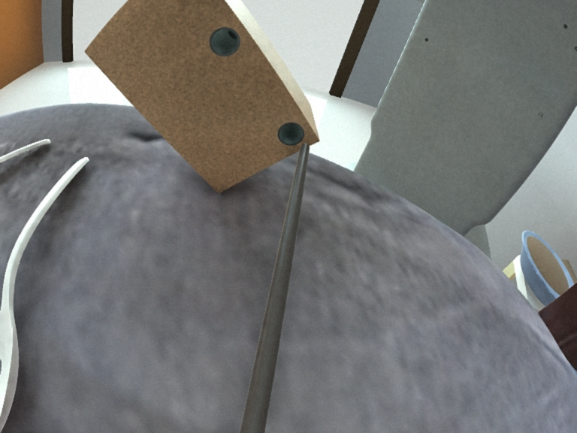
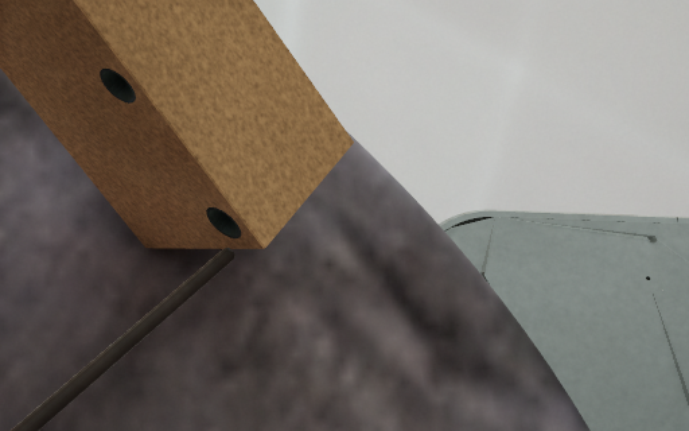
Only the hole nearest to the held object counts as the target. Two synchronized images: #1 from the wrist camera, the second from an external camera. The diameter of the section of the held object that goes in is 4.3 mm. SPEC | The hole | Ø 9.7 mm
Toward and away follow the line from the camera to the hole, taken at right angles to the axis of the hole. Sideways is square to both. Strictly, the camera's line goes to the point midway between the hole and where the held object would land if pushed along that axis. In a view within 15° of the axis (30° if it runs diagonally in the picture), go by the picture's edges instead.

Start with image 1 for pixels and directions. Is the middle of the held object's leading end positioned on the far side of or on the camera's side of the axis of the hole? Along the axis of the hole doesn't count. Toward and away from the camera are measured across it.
far side
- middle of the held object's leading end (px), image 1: [305, 146]
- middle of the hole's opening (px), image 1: [290, 134]
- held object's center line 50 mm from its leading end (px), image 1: [288, 237]
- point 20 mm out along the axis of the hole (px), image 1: [293, 159]
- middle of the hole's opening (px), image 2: [223, 223]
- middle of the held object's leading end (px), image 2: [231, 251]
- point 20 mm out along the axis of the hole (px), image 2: [178, 275]
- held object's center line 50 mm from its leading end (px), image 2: [90, 373]
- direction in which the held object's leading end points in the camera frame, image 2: [0.69, -0.61, 0.39]
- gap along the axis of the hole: 5.3 mm
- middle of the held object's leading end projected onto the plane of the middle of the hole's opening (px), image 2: [243, 238]
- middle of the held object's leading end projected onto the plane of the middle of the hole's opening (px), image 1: [304, 140]
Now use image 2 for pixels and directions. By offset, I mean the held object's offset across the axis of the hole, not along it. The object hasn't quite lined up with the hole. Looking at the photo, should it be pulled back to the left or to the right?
It should be pulled back to the left.
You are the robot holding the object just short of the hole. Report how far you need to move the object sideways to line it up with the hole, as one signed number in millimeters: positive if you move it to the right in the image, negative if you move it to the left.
-6.5 mm
